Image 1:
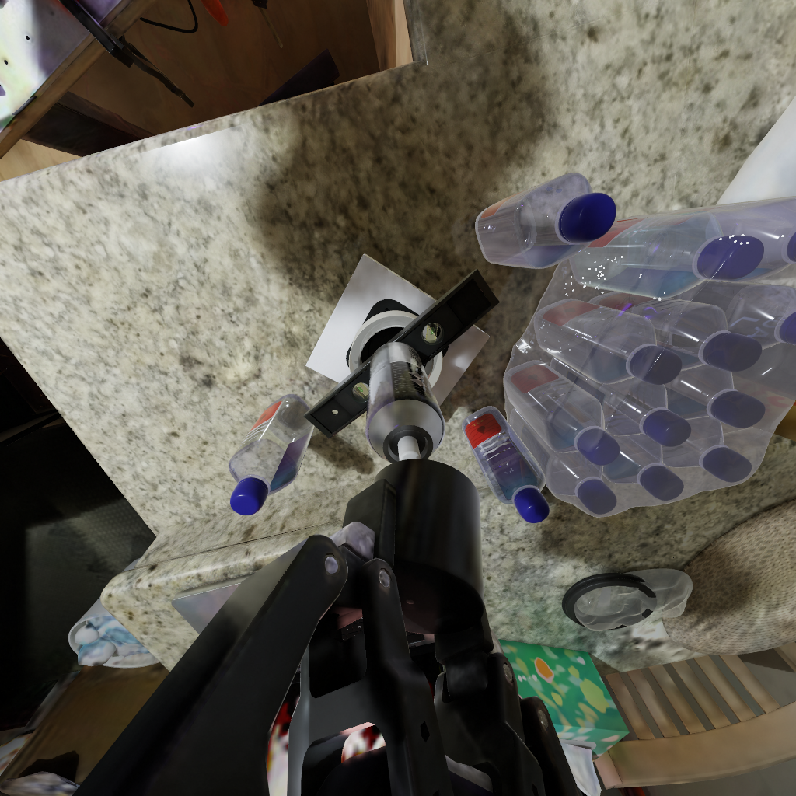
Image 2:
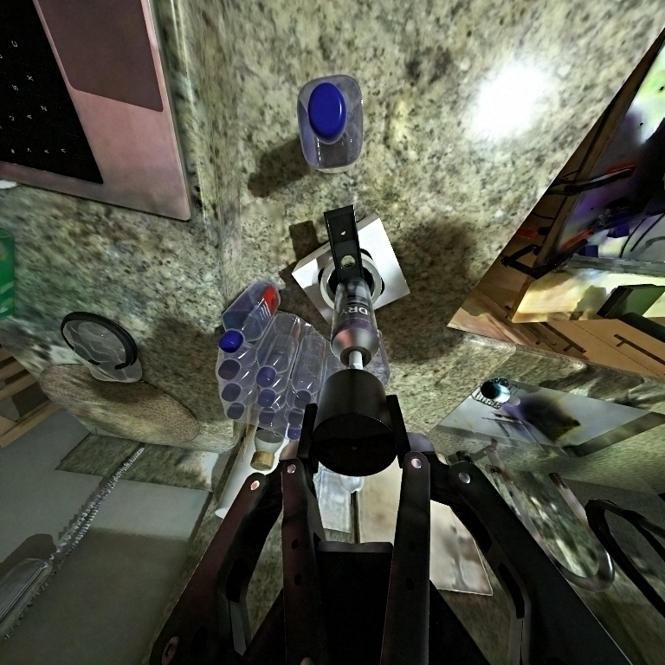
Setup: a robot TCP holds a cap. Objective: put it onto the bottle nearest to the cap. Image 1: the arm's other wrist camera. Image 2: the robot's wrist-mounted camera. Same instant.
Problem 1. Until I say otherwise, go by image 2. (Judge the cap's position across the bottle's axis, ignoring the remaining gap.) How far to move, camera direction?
3 mm toward the camera.

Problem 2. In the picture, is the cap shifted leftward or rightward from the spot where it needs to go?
It's shifted leftward.

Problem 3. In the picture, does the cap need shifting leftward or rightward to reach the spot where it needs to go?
It needs shifting rightward.

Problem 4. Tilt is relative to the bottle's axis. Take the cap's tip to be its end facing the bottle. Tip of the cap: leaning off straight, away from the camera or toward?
Away

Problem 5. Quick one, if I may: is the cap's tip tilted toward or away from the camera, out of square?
Away
